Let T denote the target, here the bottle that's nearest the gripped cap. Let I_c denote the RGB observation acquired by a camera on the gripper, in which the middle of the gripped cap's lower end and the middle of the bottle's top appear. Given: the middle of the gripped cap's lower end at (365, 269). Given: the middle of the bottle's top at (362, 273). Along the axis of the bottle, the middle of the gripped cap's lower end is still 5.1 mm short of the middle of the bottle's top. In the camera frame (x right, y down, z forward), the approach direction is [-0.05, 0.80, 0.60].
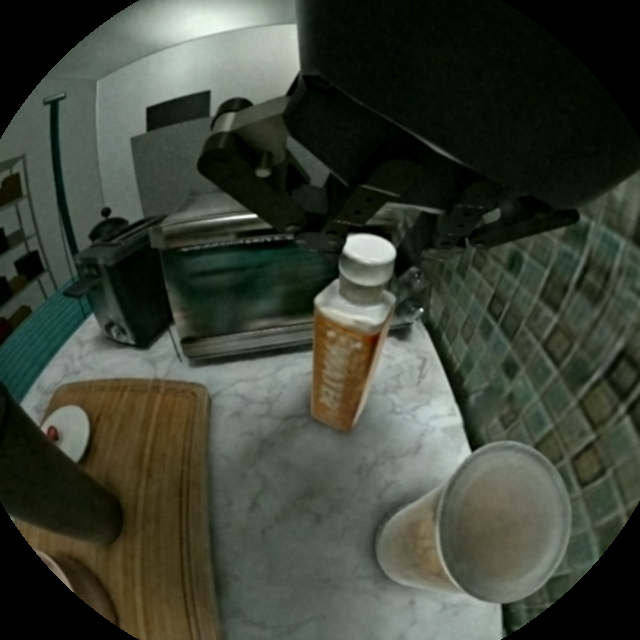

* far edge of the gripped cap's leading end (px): (367, 255)
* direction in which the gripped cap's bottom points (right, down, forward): [-0.02, 0.67, 0.74]
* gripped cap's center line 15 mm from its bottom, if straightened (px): (368, 251)
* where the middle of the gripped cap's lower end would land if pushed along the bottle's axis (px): (364, 275)
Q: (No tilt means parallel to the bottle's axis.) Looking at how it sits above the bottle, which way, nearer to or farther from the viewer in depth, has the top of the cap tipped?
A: Toward the viewer
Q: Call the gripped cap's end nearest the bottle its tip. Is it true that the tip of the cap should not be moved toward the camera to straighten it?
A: No
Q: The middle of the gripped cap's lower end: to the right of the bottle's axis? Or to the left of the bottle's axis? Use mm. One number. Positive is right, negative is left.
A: 1.6
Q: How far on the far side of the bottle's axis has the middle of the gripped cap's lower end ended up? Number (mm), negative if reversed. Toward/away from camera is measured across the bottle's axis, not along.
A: -1.9
